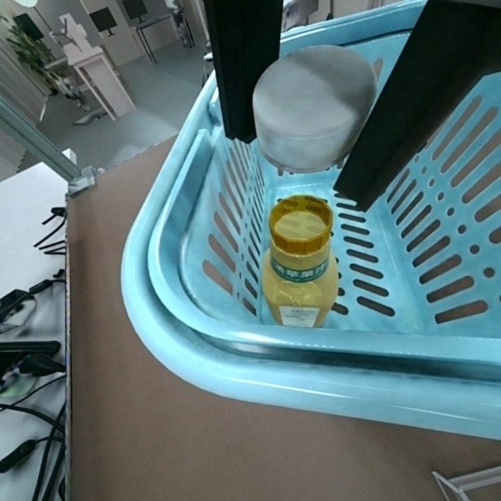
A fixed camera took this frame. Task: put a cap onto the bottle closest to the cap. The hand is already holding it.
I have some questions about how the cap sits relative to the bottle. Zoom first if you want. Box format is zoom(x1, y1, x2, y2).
zoom(210, 20, 460, 270)
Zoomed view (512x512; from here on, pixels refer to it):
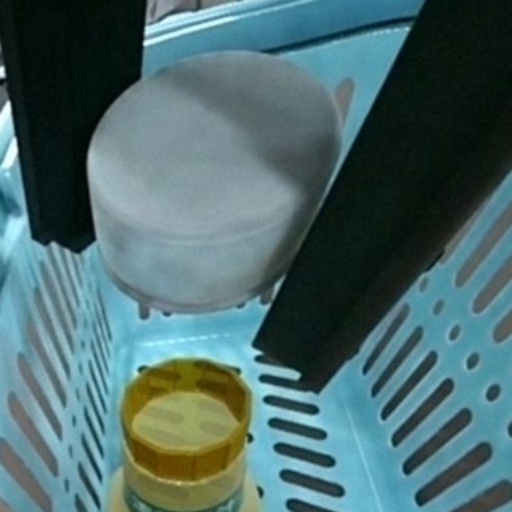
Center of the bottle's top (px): [183, 402]
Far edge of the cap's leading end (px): [201, 153]
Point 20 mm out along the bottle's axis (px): [185, 339]
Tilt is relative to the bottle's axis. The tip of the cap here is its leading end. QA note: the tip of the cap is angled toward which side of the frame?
Left
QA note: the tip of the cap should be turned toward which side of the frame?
Right
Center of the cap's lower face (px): [196, 230]
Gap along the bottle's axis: 35 mm
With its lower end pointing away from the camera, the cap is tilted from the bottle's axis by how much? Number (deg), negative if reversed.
16
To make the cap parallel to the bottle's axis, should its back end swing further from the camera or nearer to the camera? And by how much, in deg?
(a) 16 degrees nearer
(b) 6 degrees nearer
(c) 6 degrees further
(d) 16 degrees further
d
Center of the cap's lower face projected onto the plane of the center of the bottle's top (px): [190, 363]
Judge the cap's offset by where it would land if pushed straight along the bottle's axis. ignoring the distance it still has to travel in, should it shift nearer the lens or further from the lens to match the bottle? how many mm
nearer the lens, 14 mm
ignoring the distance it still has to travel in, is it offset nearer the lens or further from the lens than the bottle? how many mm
further from the lens, 14 mm
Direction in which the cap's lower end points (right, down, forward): [0.17, 0.25, 0.95]
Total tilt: 17 degrees
